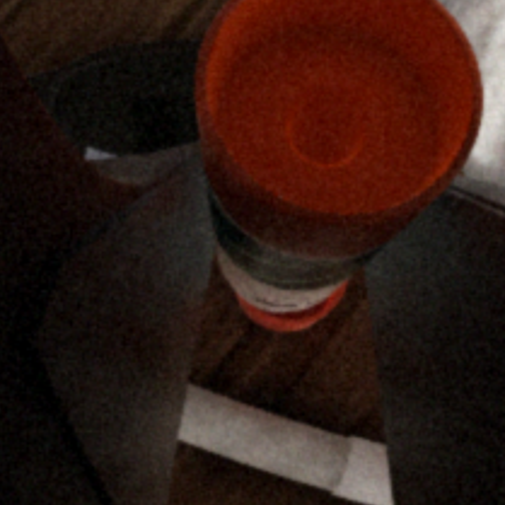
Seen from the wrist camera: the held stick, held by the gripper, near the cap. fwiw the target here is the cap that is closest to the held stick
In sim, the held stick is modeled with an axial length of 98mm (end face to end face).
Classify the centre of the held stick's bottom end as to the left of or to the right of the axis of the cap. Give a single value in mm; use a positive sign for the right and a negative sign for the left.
-2.7
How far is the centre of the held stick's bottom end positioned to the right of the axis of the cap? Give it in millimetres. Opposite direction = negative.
-2.7
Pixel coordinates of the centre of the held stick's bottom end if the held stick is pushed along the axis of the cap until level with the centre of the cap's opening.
[278, 262]
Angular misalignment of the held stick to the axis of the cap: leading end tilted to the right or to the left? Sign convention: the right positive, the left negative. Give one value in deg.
-1
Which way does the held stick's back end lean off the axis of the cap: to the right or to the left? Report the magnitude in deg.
1 degree right
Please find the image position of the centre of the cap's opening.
[290, 267]
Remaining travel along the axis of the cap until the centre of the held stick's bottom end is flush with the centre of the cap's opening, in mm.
Hard to tell from nearly end-on: roughly 0 to 13 mm. A look from the side would settle it.
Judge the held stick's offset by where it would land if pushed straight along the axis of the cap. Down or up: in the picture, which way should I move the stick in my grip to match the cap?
down
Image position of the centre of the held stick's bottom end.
[279, 260]
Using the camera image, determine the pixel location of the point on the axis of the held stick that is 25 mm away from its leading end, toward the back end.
[286, 238]
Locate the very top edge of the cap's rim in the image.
[290, 215]
